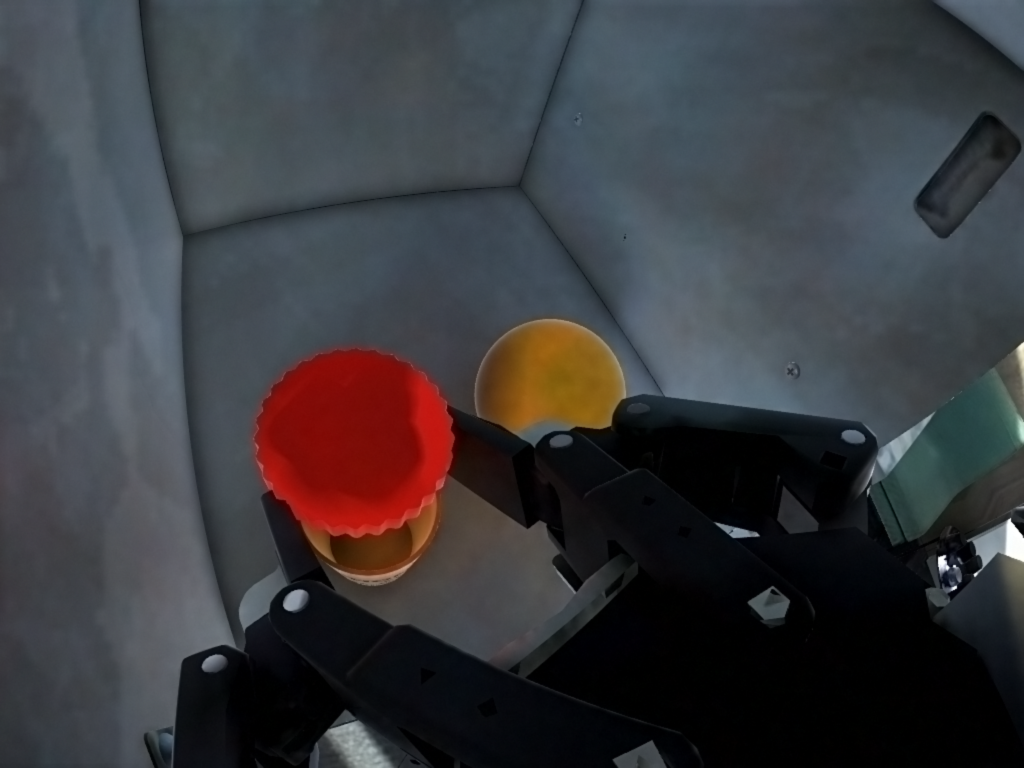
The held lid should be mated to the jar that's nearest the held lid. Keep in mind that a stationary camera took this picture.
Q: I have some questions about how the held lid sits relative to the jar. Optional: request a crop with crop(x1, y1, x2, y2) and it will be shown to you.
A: crop(210, 300, 570, 660)
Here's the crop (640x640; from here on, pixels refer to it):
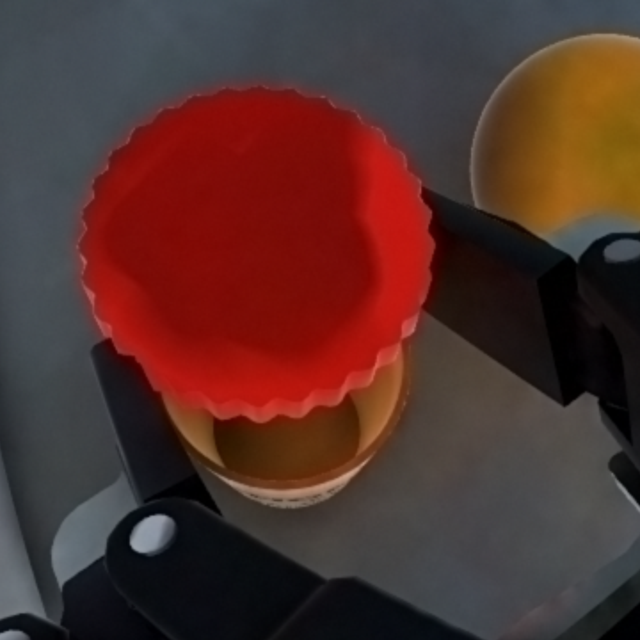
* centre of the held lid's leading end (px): (257, 254)
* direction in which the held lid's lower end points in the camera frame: [-0.25, 0.56, 0.79]
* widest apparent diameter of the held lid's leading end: 339 px
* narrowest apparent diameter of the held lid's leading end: 309 px
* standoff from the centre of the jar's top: 25.5 mm
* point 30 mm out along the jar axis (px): (273, 288)

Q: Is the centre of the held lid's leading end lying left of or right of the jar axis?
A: left

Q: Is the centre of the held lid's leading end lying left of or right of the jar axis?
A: left
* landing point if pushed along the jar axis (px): (263, 317)
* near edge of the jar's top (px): (296, 489)

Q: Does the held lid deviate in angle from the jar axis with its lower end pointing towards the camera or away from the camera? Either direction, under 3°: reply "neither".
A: neither

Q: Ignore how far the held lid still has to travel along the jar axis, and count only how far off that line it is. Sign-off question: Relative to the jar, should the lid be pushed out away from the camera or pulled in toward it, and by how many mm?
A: In toward the camera, 7.4 mm

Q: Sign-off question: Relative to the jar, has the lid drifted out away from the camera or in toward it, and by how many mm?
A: Out away from the camera, 7.4 mm
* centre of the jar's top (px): (279, 357)
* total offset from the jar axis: 7.6 mm
